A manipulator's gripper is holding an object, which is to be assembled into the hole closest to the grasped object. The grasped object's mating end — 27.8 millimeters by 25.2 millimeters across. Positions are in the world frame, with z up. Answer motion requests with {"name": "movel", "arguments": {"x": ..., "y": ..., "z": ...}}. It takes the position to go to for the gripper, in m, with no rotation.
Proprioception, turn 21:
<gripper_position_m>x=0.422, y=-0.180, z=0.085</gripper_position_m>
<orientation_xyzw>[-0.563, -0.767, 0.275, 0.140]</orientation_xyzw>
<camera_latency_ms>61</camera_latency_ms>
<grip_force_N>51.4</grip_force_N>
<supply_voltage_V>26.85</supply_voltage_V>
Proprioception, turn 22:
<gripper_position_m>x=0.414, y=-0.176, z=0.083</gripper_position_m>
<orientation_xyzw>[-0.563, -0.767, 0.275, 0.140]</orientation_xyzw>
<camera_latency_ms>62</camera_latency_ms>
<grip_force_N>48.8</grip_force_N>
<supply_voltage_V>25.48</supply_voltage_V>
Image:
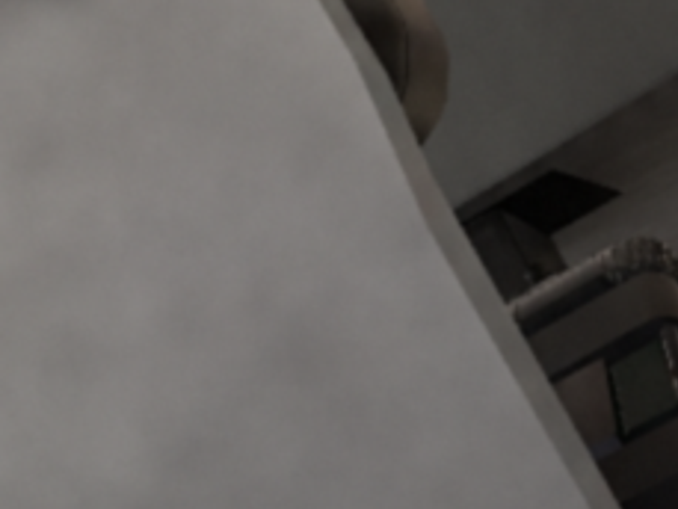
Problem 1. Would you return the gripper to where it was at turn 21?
{"name": "movel", "arguments": {"x": 0.422, "y": -0.180, "z": 0.085}}
